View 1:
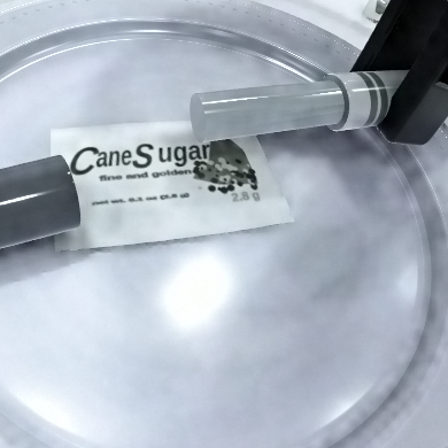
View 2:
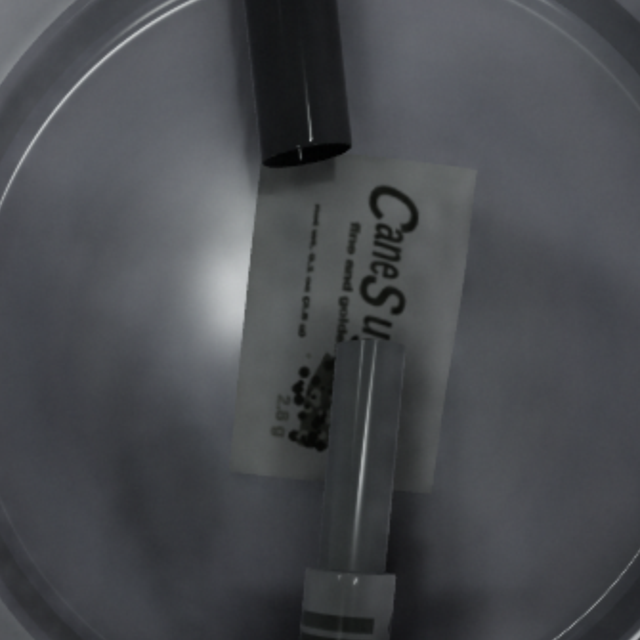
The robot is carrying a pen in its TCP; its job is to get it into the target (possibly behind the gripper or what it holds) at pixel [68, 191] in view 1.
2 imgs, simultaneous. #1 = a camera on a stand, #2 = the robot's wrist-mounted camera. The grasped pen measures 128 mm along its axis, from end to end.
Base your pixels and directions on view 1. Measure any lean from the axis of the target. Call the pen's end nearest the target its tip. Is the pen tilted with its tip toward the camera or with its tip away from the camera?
It's tilted 14° with its tip away from the camera.
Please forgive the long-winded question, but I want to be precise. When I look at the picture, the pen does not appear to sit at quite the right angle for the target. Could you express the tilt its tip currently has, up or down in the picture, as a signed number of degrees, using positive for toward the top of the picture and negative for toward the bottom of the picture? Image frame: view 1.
+5°
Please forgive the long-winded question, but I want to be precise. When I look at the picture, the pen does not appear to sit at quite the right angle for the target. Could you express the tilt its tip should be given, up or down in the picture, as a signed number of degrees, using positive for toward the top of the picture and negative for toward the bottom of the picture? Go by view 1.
-5°
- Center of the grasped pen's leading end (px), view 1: (197, 118)
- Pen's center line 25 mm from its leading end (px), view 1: (295, 106)
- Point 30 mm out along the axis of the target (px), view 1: (201, 157)
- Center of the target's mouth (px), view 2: (306, 155)
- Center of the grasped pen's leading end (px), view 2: (370, 345)
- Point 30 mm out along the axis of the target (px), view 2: (326, 346)
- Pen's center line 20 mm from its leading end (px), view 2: (359, 471)
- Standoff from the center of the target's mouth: 30.9 mm
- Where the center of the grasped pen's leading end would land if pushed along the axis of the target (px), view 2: (351, 140)
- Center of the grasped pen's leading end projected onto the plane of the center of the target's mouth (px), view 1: (58, 147)
